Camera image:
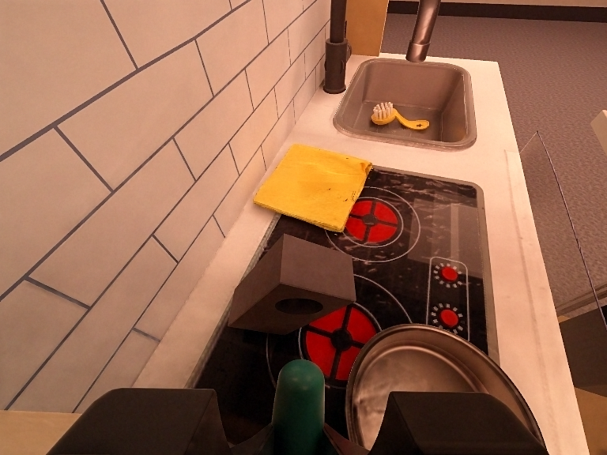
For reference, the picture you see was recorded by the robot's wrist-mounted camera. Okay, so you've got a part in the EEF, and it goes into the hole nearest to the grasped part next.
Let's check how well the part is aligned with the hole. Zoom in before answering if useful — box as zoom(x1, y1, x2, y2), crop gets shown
zoom(200, 225, 430, 455)
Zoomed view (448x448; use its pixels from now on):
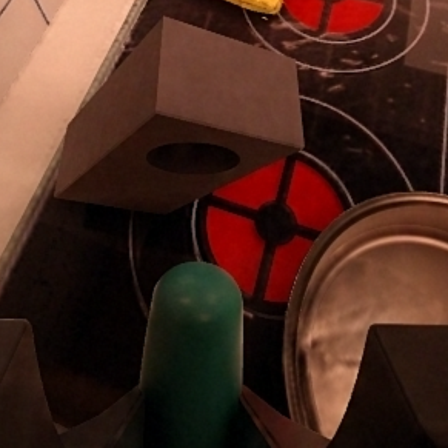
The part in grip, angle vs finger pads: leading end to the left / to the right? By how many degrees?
right, 1°
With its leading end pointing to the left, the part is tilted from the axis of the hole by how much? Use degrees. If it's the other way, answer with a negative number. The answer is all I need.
-1
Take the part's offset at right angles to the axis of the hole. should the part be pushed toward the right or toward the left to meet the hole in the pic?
toward the left
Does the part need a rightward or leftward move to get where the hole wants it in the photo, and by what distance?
Leftward, 2.2 mm
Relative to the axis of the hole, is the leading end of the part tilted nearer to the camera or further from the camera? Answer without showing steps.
nearer
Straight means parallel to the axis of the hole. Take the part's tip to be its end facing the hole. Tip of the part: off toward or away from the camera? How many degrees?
Toward, 33°
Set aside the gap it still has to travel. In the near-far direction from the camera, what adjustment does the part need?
Move it nearer the camera.
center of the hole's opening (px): (193, 159)
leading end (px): (198, 268)
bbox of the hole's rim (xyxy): [146, 142, 240, 174]
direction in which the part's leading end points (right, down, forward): [0.04, -1.00, 0.06]
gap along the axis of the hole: 25.8 mm
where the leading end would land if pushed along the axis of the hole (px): (200, 166)
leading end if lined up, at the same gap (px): (189, 264)
